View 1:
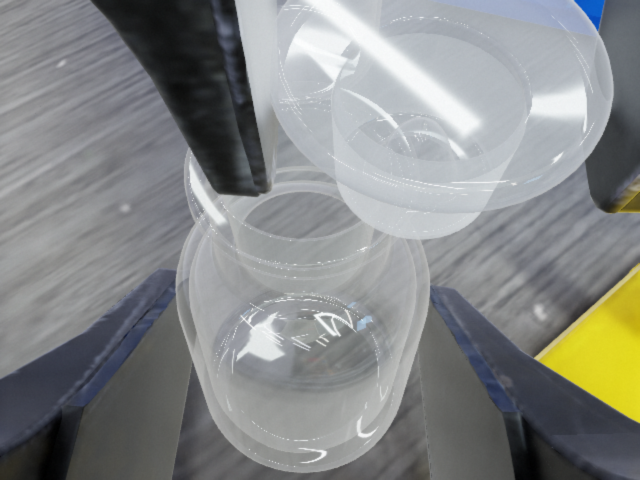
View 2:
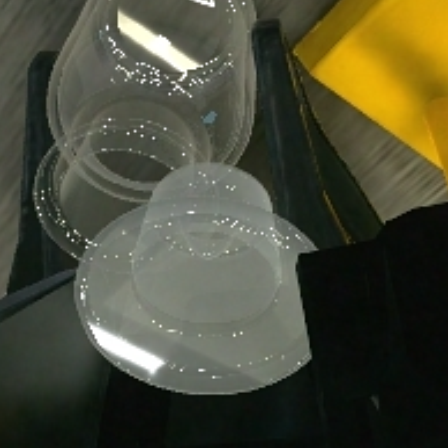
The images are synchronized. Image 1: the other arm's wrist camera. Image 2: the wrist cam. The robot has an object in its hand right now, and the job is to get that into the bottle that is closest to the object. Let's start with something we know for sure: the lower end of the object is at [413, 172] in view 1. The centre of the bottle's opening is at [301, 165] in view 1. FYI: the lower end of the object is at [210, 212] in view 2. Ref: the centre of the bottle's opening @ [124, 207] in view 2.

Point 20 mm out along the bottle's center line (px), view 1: [300, 59]
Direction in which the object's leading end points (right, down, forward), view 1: [-0.02, 0.51, 0.86]
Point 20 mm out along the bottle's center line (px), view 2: [103, 291]
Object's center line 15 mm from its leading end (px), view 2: [205, 275]
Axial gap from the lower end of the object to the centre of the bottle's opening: 2 mm
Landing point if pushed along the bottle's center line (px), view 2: [211, 205]
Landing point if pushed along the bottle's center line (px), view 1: [411, 180]
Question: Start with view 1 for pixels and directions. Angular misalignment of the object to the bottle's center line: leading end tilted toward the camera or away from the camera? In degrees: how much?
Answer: Away, 1.0 degrees
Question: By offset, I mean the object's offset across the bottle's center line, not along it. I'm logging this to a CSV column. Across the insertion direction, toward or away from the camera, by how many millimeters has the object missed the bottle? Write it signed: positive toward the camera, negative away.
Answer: 1
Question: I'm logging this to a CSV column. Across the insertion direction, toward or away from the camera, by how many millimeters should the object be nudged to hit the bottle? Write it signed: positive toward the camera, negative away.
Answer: -1
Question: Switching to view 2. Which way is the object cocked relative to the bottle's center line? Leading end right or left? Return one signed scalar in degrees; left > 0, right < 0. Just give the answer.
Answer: 1.0
